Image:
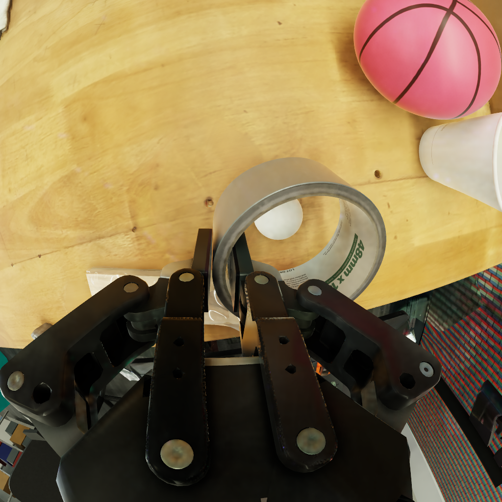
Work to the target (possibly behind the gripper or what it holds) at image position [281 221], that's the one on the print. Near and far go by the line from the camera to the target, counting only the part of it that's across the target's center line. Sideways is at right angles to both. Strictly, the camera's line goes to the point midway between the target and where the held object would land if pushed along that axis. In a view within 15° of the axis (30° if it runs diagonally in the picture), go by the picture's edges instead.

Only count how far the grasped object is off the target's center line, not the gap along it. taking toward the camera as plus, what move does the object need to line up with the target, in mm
-2.8 mm

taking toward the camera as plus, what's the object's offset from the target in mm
+2.8 mm

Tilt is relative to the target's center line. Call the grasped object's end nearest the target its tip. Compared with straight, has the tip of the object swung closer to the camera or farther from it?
closer

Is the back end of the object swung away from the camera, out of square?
Yes
